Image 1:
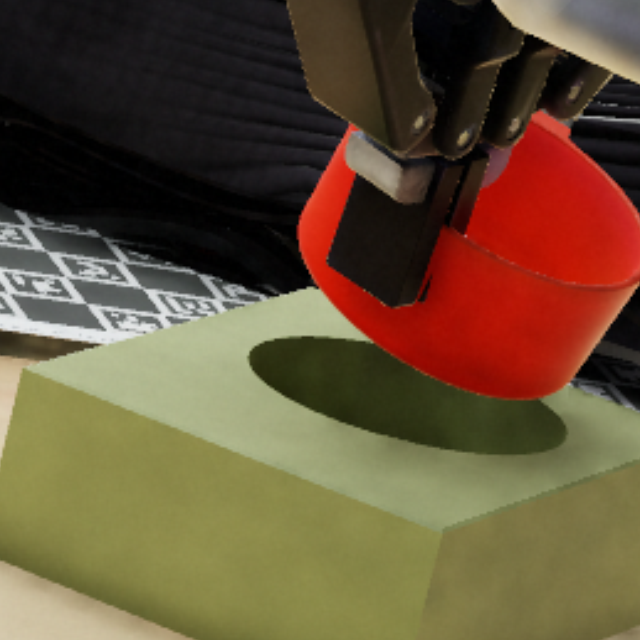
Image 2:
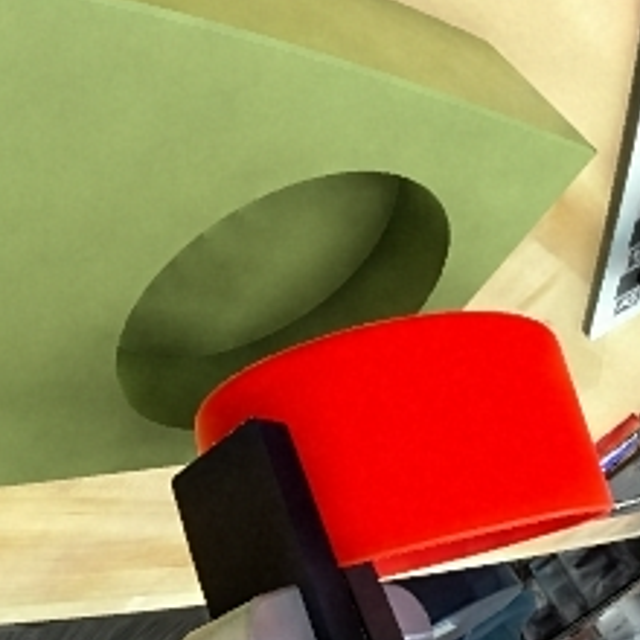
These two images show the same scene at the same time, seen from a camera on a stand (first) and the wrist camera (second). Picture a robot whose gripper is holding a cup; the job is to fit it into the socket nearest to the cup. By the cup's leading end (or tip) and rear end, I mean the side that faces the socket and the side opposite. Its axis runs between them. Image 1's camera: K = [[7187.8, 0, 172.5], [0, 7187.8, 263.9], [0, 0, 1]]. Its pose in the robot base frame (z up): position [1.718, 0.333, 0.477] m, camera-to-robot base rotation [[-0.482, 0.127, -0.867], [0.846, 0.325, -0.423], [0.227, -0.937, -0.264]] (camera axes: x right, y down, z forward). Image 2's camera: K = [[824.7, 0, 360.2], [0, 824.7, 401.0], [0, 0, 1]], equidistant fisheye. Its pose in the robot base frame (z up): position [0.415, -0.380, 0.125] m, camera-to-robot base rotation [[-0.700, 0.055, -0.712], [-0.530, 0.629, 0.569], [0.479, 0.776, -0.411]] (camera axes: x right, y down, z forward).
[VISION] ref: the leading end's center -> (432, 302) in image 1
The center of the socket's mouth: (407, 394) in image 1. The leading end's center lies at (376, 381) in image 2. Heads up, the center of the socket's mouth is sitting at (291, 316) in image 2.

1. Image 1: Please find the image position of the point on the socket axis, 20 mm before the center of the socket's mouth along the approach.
(429, 310)
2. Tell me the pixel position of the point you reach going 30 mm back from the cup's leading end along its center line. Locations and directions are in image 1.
(496, 199)
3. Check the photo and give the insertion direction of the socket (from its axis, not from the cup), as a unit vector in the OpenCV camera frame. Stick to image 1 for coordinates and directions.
[-0.23, 0.94, 0.26]
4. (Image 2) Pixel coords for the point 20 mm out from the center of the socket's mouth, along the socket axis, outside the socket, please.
(339, 394)
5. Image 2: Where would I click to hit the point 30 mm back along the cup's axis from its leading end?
(412, 534)
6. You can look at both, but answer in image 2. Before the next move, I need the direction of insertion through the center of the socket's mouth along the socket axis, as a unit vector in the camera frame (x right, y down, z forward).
[-0.48, -0.78, 0.41]
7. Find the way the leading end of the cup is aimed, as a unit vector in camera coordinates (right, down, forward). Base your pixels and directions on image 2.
[-0.22, -0.94, 0.25]
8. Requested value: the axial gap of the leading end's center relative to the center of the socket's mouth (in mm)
19.7 mm
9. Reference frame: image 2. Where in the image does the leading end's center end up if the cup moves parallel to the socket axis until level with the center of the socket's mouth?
(328, 306)
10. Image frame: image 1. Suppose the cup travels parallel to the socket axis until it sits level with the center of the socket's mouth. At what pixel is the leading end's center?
(411, 385)
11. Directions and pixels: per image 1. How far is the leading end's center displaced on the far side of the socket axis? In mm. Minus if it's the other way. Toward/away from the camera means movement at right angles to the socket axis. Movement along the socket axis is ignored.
+8.3
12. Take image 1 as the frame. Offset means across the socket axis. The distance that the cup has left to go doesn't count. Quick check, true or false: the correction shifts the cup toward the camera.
True
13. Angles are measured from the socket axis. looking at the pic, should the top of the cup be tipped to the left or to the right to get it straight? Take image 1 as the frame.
left
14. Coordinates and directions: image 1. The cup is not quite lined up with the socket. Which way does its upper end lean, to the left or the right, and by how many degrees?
To the right, 16°
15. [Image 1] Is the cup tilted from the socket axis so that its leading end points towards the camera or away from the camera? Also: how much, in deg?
away, 12°
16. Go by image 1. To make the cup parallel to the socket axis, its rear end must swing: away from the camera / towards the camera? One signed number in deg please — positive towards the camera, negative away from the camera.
-12
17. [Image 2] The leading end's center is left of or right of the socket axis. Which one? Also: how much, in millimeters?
right, 7.2 mm
